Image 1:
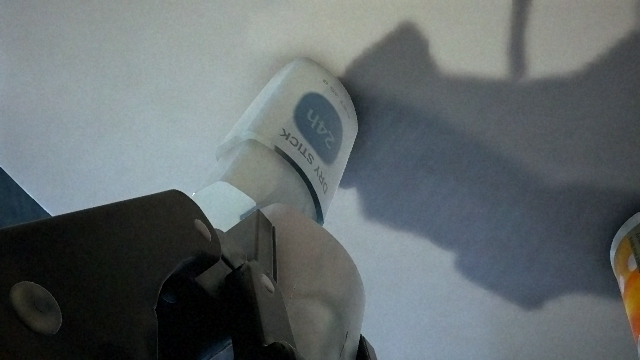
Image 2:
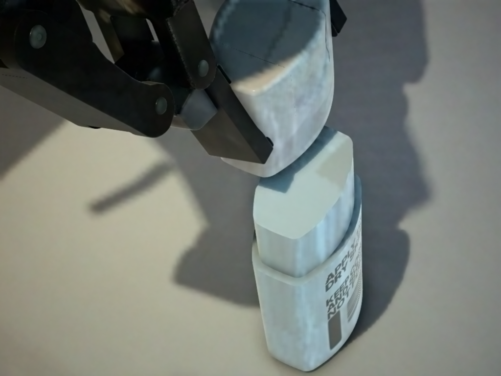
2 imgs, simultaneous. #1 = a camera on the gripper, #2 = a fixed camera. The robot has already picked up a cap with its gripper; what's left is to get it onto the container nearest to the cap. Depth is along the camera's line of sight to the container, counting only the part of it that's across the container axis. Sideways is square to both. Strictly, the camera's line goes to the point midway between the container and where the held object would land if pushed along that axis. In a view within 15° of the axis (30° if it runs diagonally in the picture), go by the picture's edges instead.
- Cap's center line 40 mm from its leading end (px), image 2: (266, 36)
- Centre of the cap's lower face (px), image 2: (277, 113)
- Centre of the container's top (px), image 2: (303, 178)
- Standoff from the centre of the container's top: 6.6 mm
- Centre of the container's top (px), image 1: (244, 236)
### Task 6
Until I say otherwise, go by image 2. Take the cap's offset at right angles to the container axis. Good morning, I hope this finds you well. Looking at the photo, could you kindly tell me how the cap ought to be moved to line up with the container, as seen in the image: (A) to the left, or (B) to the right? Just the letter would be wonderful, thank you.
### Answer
B
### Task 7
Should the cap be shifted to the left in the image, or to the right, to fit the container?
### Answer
It should be shifted to the right.
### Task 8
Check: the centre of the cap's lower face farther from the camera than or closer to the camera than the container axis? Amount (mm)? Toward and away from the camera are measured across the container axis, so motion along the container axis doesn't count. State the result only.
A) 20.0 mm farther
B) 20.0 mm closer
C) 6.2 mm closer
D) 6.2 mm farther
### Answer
A
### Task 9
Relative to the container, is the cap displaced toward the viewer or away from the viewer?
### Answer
Away from the viewer
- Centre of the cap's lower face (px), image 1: (303, 265)
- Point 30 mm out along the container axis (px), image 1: (206, 304)
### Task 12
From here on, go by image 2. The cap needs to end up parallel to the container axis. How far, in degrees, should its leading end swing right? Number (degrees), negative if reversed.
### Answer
-1
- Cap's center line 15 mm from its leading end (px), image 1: (290, 300)
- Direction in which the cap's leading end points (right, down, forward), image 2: [0.09, 0.50, 0.86]
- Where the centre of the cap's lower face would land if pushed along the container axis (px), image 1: (308, 251)
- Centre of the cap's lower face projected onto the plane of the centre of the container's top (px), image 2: (278, 124)
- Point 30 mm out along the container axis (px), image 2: (298, 126)
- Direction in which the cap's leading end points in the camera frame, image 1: [0.21, -0.53, 0.82]
